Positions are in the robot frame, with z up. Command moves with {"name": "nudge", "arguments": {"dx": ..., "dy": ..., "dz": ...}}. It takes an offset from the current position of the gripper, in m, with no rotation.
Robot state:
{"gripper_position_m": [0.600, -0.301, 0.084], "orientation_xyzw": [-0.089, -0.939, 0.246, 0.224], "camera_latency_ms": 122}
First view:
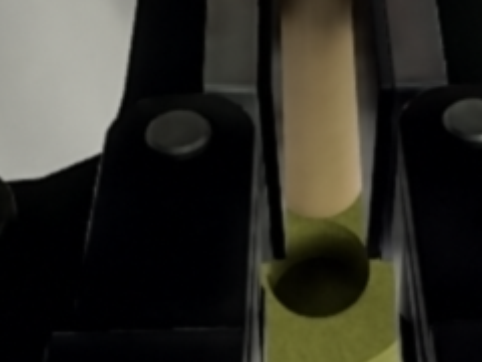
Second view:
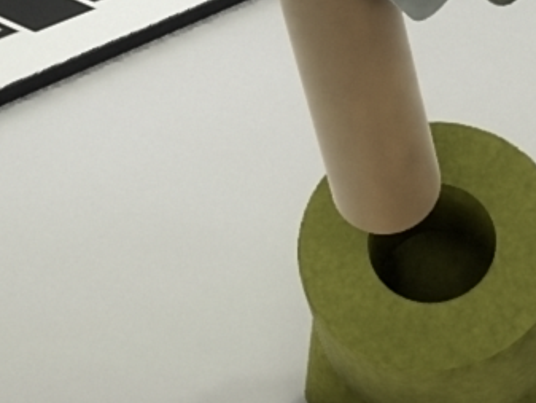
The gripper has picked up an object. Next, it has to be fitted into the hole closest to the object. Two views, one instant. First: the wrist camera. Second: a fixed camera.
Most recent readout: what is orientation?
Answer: [-0.089, -0.939, 0.246, 0.224]
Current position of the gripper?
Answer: [0.600, -0.301, 0.084]
